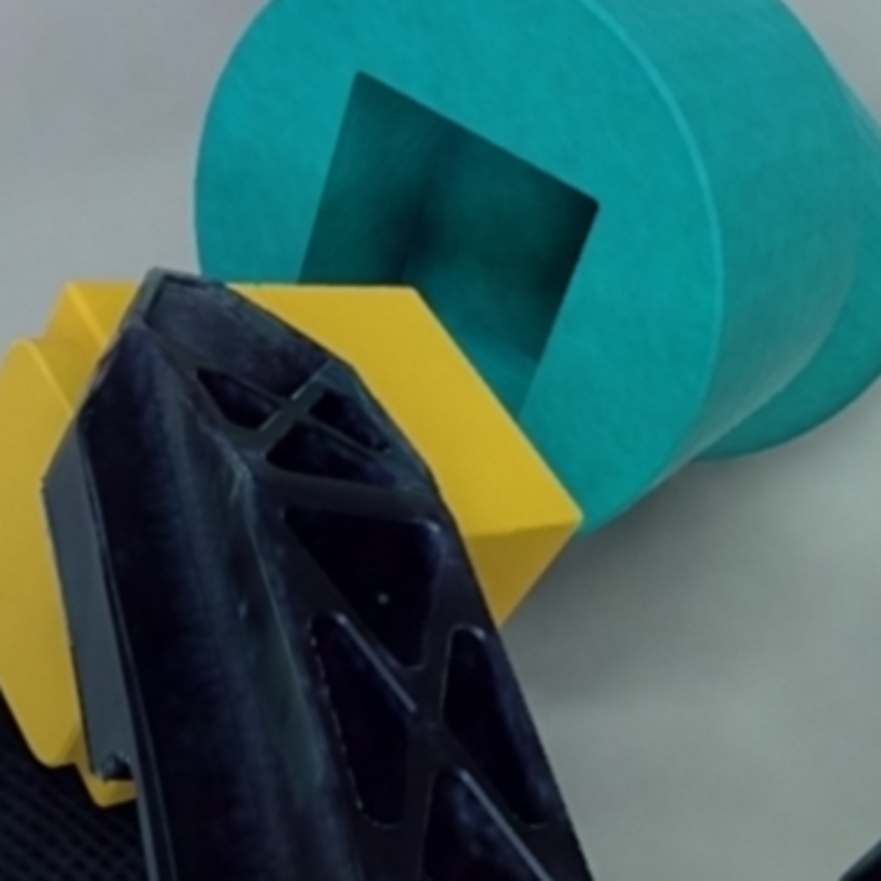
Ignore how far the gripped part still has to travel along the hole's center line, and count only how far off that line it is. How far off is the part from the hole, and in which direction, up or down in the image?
22.7 mm down
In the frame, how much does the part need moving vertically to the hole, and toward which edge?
22.7 mm, toward the top edge
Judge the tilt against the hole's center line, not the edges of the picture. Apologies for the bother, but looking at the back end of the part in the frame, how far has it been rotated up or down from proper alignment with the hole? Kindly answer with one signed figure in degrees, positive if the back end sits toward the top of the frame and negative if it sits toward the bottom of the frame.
+16°
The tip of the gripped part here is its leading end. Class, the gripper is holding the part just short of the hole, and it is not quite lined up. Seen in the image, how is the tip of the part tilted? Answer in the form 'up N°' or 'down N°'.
down 16°
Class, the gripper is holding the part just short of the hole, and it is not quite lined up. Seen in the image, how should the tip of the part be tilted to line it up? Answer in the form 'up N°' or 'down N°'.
up 16°
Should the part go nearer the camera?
No
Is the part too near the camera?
Yes
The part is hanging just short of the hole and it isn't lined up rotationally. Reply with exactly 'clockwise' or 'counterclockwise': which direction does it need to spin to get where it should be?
counterclockwise
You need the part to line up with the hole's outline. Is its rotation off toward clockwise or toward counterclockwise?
It's off toward clockwise.
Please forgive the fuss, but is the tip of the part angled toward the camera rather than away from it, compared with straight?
Yes
